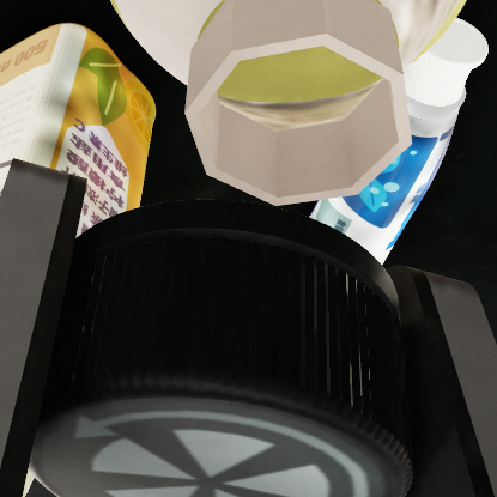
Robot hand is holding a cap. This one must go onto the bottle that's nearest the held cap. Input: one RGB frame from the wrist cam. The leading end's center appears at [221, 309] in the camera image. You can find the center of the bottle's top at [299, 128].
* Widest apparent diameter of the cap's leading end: 347 px
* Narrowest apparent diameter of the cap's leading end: 192 px
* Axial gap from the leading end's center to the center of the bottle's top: 25.2 mm

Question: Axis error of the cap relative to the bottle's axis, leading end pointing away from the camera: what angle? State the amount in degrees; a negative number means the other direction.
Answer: -4
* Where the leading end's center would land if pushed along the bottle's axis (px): [230, 130]
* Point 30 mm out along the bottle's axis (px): [309, 354]
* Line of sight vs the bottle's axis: 41 degrees

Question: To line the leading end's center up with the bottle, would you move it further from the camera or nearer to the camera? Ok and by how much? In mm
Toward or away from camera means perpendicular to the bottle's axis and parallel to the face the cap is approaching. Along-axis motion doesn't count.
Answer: 0.2 mm nearer

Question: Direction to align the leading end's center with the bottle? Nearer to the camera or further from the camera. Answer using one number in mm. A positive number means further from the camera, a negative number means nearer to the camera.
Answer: -0.2

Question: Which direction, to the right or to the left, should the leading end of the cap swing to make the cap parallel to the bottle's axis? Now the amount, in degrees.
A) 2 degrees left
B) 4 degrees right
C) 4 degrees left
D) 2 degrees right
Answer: A

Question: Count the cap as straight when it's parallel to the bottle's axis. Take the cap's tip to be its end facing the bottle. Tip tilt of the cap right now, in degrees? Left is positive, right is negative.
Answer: -2°
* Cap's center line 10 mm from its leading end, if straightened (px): [216, 406]

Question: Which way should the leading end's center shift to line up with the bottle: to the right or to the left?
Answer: Right

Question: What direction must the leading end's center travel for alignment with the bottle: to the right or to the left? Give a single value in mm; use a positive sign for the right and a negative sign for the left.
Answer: 7.8
